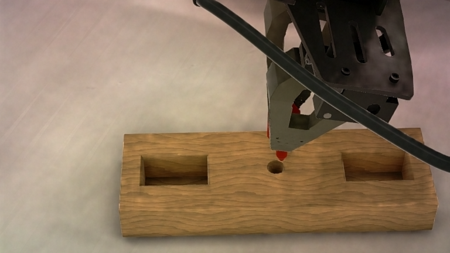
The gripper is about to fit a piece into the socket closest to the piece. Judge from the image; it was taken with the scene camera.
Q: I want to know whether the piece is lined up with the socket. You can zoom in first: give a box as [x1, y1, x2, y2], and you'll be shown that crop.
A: [230, 110, 330, 210]
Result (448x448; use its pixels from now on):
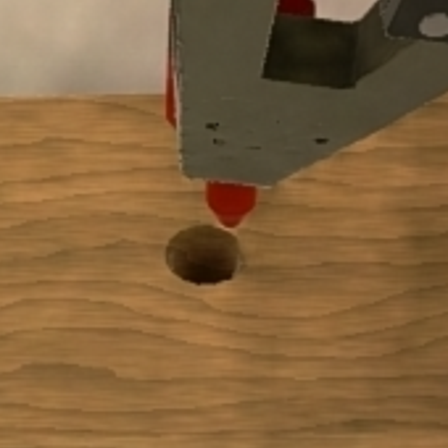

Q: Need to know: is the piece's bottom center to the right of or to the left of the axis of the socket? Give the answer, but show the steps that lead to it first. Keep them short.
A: Bottom at (229, 220), socket at (205, 255)
Gap along the axis ≈ 7.1 mm
Pushed straight in, it lands at (227, 254)
Its miss has a component of 22.4 px to the right
Scale that way ≈ 7.33 px/mm
Offset = 22.4 / 7.33 = 3.1 mm
Final answer: Right

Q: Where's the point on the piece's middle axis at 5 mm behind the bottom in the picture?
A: (231, 196)

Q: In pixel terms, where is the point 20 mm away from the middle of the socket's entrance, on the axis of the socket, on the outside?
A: (210, 156)

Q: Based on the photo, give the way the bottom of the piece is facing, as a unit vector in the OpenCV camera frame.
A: [0.01, 0.65, 0.76]

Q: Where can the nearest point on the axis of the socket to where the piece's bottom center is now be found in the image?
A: (207, 220)
